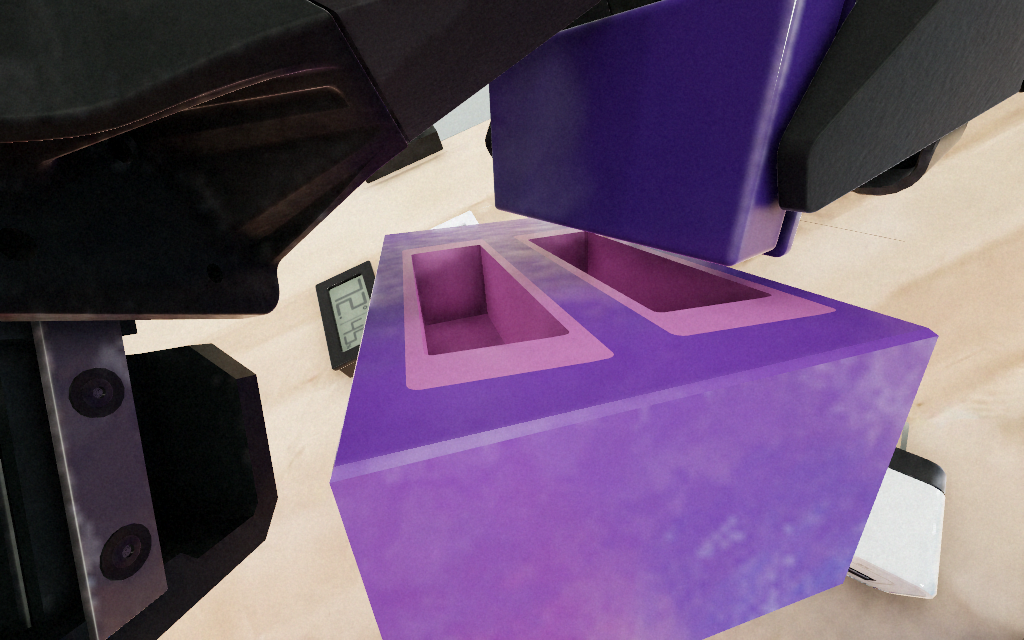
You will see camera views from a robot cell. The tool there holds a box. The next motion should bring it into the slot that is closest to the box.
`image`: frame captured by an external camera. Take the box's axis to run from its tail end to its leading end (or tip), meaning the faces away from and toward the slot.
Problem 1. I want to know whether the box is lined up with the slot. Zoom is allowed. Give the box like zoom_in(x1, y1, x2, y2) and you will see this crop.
zoom_in(360, 0, 950, 590)
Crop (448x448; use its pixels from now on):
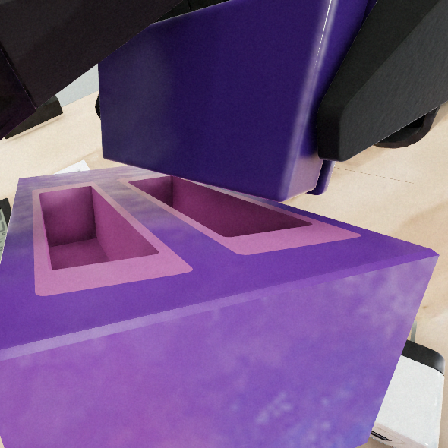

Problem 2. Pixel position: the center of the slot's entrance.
(190, 195)

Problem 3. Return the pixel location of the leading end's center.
(186, 174)

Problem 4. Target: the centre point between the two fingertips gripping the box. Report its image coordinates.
(175, 123)

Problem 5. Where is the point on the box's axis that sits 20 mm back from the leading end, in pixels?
(193, 84)

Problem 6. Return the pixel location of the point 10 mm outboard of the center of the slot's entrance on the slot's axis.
(191, 157)

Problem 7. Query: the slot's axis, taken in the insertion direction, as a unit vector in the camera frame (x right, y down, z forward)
[0.07, 0.92, 0.38]

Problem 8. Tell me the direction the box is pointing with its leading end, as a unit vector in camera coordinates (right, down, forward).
[0.03, 0.89, 0.45]

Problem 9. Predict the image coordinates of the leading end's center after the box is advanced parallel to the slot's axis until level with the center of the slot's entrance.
(186, 198)

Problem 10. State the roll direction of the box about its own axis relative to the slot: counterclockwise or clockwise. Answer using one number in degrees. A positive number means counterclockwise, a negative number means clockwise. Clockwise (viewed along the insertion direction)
+20

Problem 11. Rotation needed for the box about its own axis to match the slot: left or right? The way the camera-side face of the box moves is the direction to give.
Left

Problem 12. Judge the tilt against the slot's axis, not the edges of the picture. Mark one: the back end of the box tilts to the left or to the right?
right

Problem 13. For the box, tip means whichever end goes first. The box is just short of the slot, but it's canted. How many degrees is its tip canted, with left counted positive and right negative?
+3°

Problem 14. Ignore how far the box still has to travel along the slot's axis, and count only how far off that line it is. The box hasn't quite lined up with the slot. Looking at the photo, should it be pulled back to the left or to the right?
It should be pulled back to the right.

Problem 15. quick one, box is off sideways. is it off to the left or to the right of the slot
to the left

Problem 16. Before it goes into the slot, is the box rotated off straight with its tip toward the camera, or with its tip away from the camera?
It's rotated with its tip away from the camera.

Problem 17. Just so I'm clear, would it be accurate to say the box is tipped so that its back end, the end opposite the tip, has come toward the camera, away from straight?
Yes
